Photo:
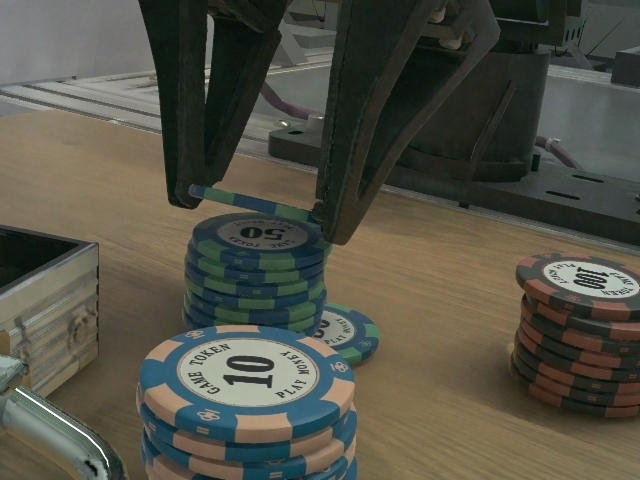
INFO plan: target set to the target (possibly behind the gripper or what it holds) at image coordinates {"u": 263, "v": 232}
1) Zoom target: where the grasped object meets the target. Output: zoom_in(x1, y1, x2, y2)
zoom_in(150, 90, 410, 350)
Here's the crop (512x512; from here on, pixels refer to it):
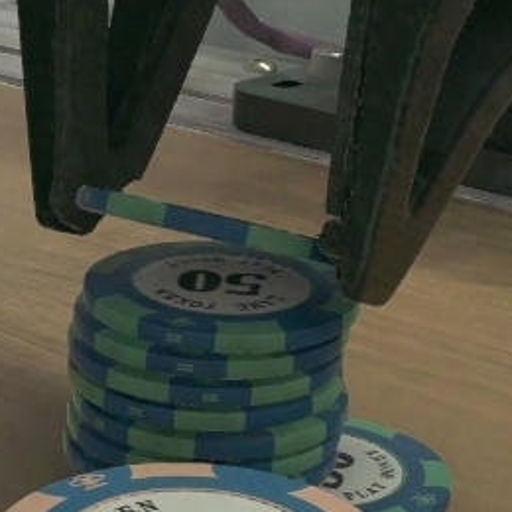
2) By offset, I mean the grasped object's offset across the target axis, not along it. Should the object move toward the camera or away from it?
away
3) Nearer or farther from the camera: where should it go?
farther
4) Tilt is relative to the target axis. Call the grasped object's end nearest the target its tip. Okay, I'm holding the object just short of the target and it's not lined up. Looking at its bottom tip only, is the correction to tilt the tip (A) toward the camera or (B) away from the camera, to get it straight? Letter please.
B
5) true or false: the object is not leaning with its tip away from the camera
true
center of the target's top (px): (223, 280)
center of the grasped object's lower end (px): (214, 239)
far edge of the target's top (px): (225, 238)
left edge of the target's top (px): (82, 271)
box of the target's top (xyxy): [83, 237, 359, 330]
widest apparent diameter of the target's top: 278 px
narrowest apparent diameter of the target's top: 91 px
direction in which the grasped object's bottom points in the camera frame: [-0.23, 0.97, 0.01]
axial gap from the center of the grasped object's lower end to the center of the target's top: 7 mm
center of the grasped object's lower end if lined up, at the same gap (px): (226, 233)
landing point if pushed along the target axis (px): (211, 288)
